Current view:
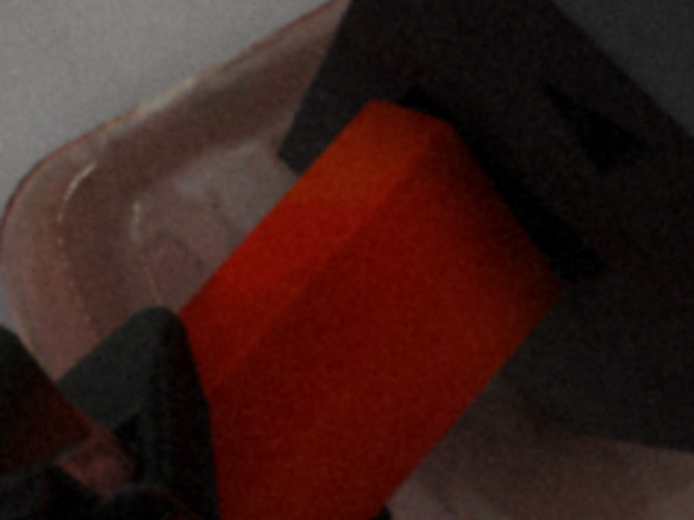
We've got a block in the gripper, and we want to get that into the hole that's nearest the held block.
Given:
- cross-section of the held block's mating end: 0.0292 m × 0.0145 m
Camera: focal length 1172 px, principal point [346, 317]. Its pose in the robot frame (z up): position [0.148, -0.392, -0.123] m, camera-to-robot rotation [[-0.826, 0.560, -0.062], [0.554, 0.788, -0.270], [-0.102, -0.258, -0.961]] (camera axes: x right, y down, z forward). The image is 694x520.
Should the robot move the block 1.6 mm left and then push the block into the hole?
Not yet. That move goes the wrong way. Roll the block 33° counterclockwise, as seen from its tail end. Move the block 1.6 mm right. Then guide it straight in.

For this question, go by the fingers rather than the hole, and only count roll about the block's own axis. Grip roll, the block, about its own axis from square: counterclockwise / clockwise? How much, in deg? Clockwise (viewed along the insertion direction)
Clockwise, 11°

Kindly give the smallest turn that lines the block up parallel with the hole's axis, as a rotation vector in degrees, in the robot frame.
[0, 0, -1]

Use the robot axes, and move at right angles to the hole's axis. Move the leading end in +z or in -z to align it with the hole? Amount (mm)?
-z, 0.4 mm

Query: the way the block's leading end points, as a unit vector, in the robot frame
[-0.97, -0.26, 0.00]

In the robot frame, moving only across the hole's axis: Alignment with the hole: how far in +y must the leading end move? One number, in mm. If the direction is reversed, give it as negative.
1.5

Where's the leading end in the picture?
[473, 194]

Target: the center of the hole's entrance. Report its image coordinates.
[497, 189]

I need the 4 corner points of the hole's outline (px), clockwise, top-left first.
[414, 80], [617, 274], [569, 283], [388, 111]

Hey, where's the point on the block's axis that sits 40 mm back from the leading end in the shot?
[238, 462]

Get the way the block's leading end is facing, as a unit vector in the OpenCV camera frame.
[0.65, -0.74, 0.13]

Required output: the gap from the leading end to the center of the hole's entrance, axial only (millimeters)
2.3 mm

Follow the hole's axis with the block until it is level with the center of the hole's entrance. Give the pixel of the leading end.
[487, 179]
